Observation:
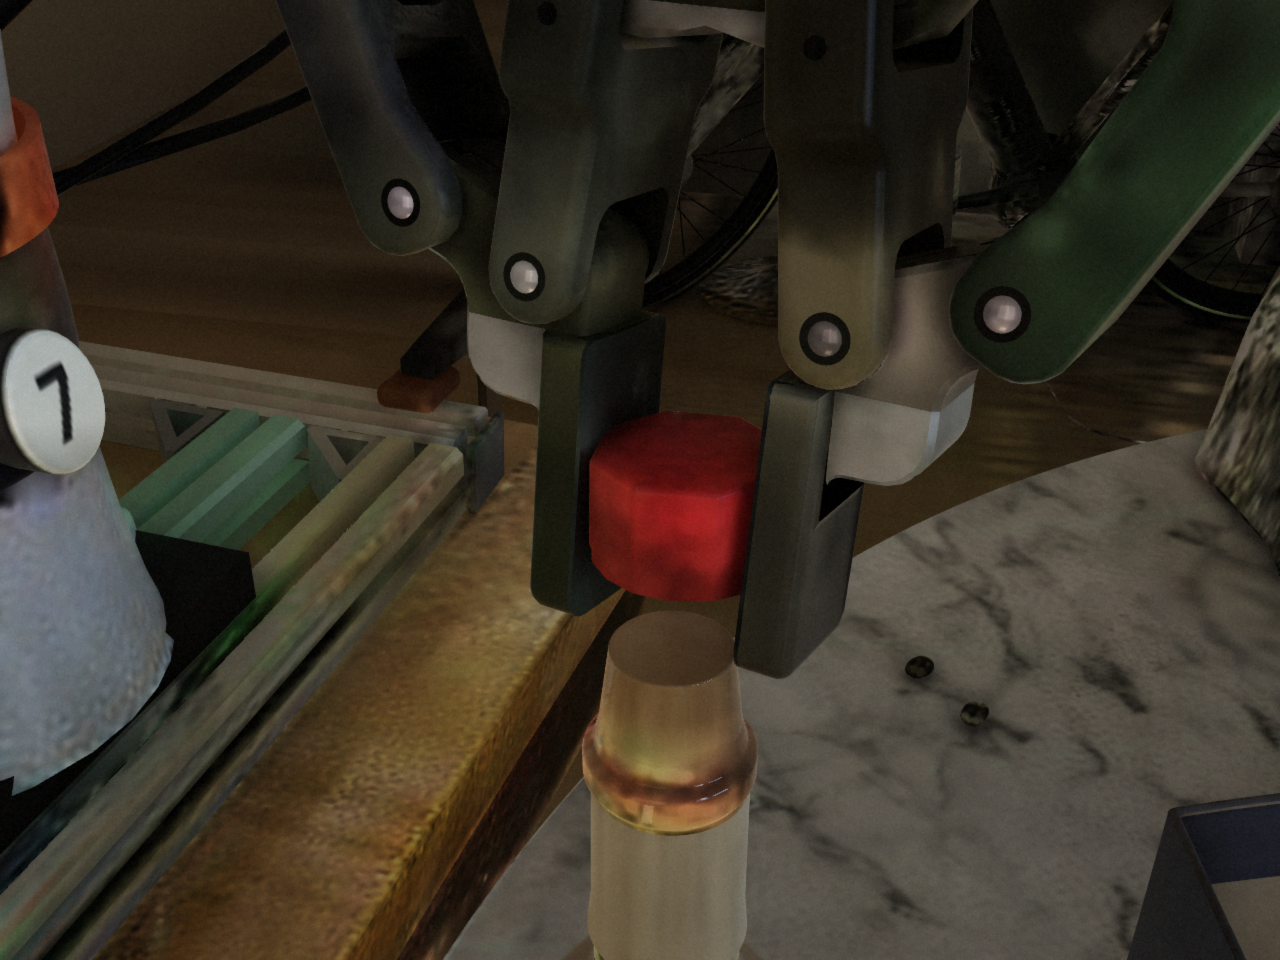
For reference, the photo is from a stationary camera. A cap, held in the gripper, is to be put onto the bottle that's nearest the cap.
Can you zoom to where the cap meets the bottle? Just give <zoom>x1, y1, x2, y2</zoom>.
<zoom>320, 350, 920, 950</zoom>
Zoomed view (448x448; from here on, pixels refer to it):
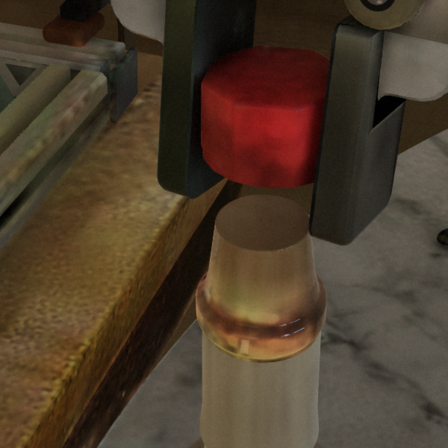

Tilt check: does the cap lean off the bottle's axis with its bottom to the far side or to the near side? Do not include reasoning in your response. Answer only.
Near side

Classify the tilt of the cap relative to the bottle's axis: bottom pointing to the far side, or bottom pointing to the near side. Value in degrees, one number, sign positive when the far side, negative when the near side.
-3.5

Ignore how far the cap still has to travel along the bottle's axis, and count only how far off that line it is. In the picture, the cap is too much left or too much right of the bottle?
Too much right

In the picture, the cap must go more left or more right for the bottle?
More left

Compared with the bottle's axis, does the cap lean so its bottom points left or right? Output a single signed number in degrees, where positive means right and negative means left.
-1.1

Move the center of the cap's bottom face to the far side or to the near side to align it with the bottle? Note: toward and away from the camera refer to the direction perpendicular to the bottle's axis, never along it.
Far side

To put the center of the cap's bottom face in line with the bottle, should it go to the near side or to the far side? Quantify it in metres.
Far side, 0.009 m

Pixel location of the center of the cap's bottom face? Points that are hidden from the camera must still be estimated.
(273, 151)

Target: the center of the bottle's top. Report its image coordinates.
(262, 221)

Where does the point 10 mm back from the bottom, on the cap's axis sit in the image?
(275, 99)

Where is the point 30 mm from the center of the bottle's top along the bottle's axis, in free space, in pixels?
(265, 83)

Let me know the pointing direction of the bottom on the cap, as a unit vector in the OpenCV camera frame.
[-0.02, 0.89, 0.45]

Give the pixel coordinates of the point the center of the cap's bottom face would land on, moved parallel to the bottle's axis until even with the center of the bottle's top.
(271, 251)

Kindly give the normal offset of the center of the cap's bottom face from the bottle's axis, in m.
0.009 m

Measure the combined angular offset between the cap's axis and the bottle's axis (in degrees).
3.6 degrees
